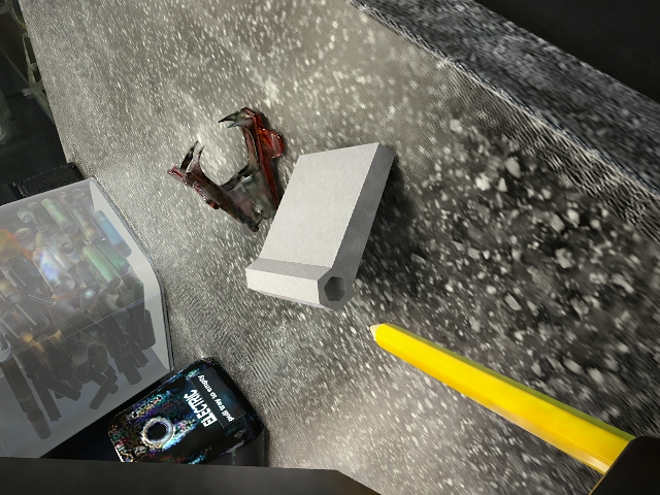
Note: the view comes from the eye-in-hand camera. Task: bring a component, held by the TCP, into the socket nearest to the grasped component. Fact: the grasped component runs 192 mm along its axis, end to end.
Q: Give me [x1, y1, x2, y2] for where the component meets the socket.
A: [270, 250, 450, 430]
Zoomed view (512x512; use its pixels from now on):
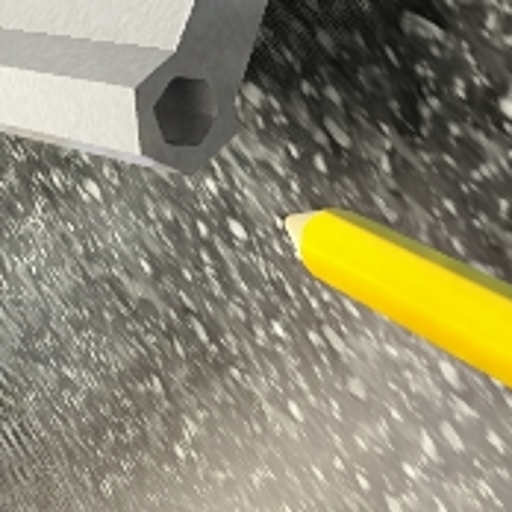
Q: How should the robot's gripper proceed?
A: Swing the component's back end 5° toward the top of the picture and 11° away from the viewer, pivoting on its leading end. Shift the component 9.2 mm toward the top of the picture and 1.0 mm away from the viewer. Then slide it straight in.
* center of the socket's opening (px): (186, 111)
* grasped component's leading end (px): (281, 216)
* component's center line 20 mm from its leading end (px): (358, 256)
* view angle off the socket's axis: 32°
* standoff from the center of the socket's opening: 25.0 mm
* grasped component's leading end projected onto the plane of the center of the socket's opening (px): (162, 186)
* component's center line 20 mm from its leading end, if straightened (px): (396, 246)
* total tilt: 12°
